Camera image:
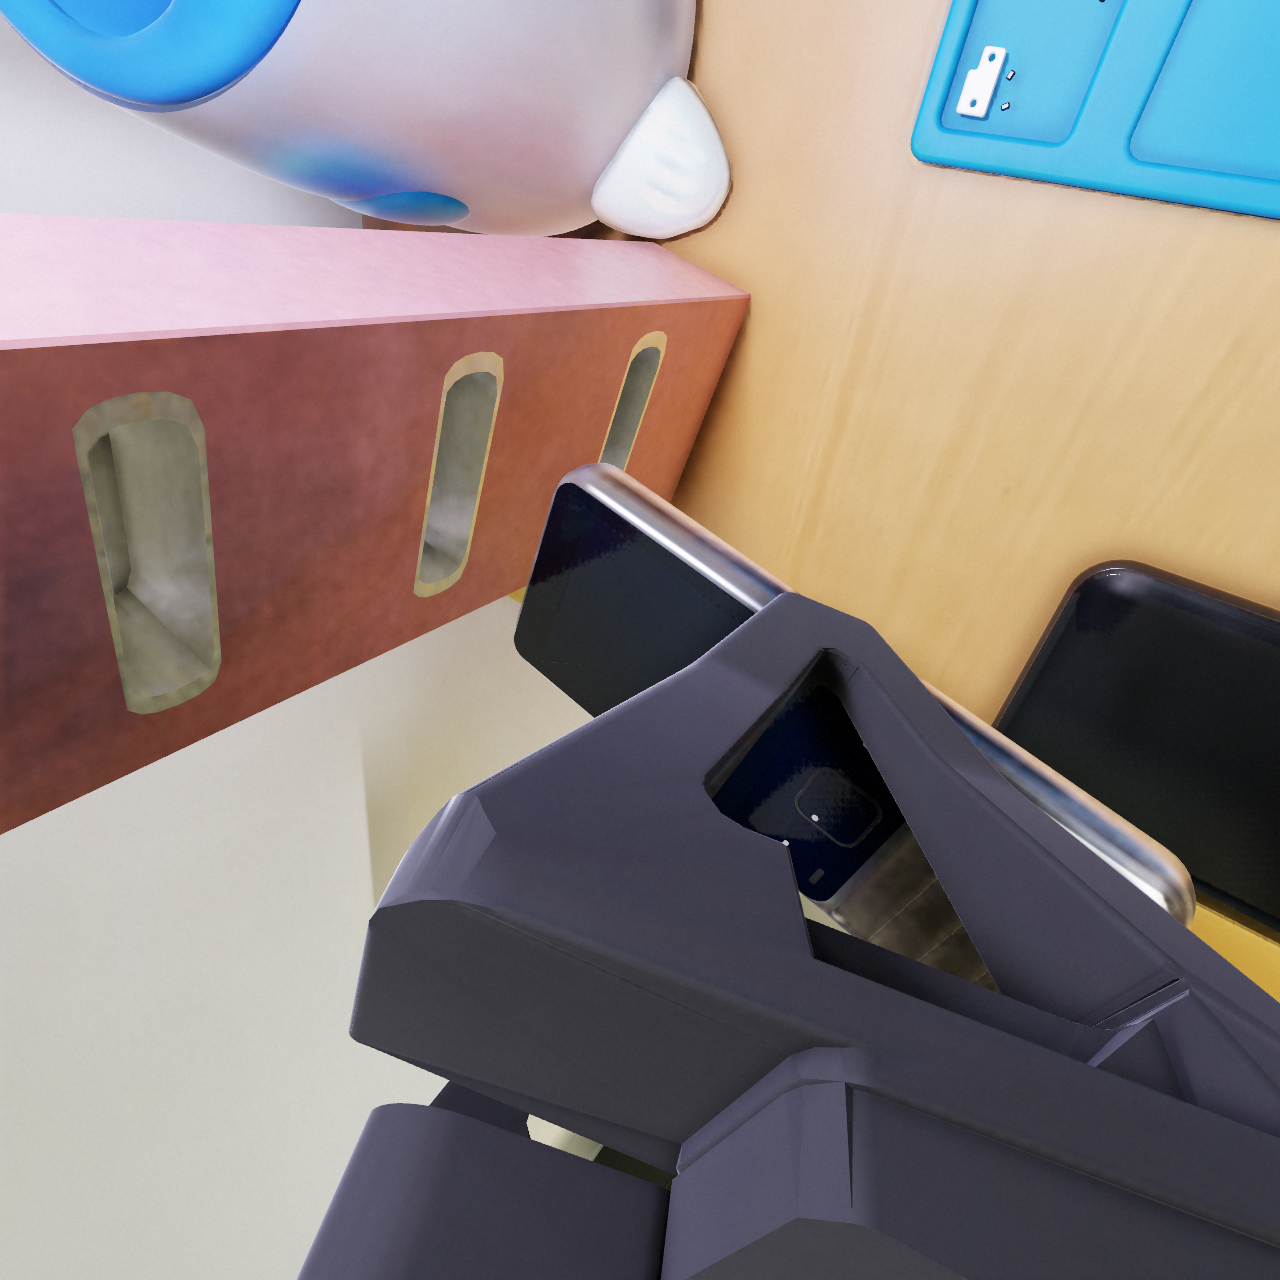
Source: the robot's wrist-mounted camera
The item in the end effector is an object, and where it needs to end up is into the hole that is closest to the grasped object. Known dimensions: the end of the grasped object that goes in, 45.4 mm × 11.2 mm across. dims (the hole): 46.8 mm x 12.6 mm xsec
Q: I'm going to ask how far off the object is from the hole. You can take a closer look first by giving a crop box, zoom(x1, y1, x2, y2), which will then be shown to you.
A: zoom(370, 200, 1150, 980)
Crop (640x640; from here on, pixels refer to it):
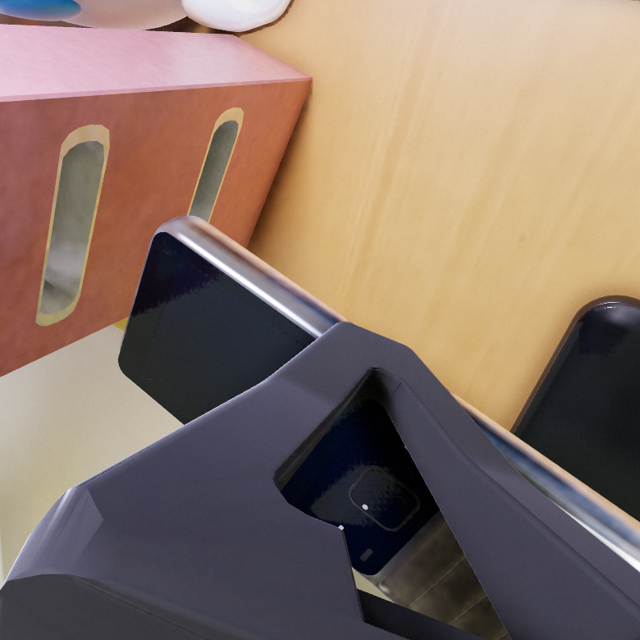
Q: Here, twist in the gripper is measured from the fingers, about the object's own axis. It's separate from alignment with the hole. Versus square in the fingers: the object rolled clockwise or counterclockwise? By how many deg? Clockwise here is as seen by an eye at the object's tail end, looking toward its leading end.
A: Counterclockwise, 0.2°
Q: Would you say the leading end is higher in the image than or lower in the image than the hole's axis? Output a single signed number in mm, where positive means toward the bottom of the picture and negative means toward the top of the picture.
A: 0.2
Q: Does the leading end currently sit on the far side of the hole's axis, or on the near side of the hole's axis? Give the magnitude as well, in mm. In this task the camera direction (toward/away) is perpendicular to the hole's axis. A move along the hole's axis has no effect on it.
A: Far side, 1.9 mm
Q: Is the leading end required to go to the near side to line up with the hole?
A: Yes
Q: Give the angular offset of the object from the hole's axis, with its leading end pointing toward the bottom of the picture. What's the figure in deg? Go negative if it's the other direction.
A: -0.8
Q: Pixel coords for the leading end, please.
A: (142,289)
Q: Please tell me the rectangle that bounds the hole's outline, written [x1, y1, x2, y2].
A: [40, 141, 104, 314]
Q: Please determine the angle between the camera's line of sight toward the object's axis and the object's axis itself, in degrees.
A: 62.8°
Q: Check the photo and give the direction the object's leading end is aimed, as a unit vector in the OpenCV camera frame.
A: [-0.76, -0.59, 0.29]
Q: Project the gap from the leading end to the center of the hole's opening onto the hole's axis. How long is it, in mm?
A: 22.6 mm
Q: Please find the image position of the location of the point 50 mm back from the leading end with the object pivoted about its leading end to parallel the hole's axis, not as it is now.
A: (320,422)
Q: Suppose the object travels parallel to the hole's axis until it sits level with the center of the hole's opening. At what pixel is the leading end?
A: (74,239)
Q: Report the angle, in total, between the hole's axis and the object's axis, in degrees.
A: 0.8°
